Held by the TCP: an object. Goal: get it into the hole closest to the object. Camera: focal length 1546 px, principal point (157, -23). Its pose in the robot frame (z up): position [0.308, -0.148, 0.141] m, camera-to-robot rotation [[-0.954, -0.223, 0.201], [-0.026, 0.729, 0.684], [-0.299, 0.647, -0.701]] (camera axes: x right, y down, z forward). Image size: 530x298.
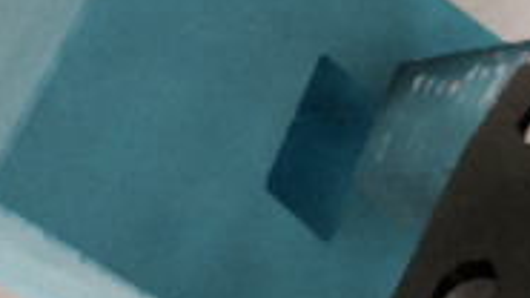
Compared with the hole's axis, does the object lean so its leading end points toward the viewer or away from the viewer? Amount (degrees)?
4° toward
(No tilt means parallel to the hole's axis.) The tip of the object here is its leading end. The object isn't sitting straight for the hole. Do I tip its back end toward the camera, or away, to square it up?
Toward
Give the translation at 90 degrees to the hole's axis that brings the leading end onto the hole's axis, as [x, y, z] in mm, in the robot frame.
[4.0, -1.5, 2.8]
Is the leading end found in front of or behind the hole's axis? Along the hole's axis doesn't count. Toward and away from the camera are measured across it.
behind
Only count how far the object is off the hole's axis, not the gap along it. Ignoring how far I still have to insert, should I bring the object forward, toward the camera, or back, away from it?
I should bring it forward.
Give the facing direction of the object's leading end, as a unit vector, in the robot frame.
[0.61, 0.70, -0.36]
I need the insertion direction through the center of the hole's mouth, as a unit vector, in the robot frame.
[0.56, 0.71, -0.42]
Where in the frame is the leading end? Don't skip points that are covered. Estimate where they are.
(398, 146)
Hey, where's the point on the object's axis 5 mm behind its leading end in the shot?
(432, 143)
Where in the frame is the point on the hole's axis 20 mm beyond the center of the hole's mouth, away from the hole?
(447, 142)
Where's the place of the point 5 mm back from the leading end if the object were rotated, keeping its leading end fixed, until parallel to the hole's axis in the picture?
(428, 145)
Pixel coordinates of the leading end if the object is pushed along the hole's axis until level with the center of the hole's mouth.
(369, 147)
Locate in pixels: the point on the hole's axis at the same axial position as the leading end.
(354, 147)
